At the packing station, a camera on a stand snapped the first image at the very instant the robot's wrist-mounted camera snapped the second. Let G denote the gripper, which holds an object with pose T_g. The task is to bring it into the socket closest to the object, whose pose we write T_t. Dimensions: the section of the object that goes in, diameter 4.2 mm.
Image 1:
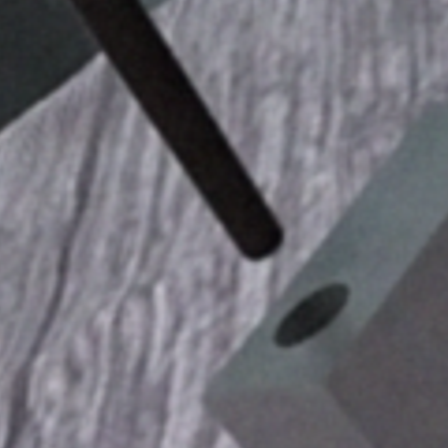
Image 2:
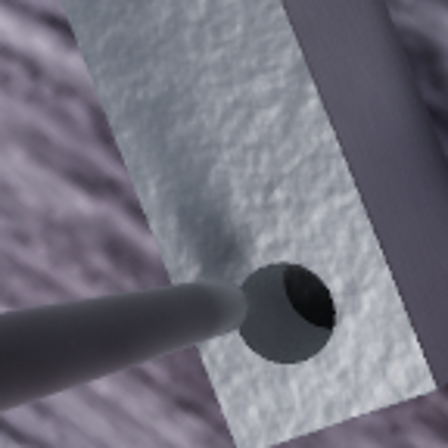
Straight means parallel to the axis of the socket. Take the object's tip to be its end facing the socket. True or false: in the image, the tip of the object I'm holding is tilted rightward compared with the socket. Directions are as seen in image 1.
False
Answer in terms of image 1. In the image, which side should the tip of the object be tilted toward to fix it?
Right
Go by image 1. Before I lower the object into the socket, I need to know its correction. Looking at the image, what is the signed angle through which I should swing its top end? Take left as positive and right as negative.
5°
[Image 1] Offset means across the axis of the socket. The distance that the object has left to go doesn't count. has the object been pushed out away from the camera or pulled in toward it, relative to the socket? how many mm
pushed out away from the camera, 3.3 mm
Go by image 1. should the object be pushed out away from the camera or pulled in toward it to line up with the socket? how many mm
pulled in toward the camera, 3.3 mm
